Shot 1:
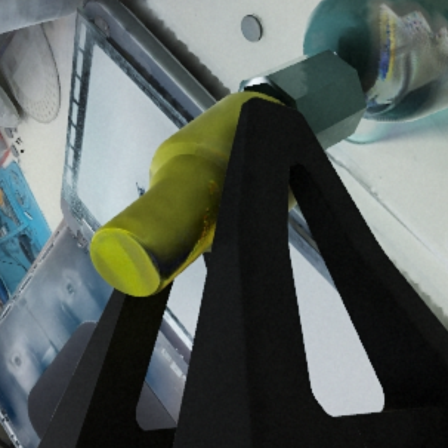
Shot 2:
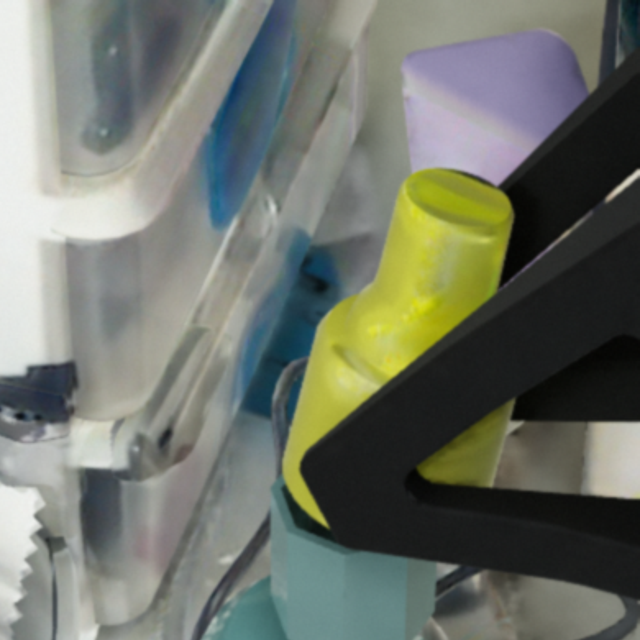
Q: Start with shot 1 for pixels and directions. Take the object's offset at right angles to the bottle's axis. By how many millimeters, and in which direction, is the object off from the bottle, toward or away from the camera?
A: 1.3 mm away from the camera

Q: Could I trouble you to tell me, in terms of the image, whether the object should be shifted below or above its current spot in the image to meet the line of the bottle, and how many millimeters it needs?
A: Above, 4.4 mm

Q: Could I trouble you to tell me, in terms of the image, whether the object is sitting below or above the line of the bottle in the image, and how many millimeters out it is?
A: Below, 4.4 mm

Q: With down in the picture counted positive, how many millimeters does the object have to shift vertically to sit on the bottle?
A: -4.4 mm

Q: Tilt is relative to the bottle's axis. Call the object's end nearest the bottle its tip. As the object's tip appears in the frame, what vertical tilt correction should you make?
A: Tip tilted down

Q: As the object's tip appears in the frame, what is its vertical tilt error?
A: Tip tilted up

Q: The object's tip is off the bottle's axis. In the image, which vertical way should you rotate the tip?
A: Down

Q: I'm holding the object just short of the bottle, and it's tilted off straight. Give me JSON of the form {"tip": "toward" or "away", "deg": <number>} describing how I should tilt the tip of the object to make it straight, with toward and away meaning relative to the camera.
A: {"tip": "toward", "deg": 10.8}

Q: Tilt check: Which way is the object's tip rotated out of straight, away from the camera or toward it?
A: The tip is rotated 10.8° away from the camera.

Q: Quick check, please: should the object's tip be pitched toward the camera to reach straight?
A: Yes
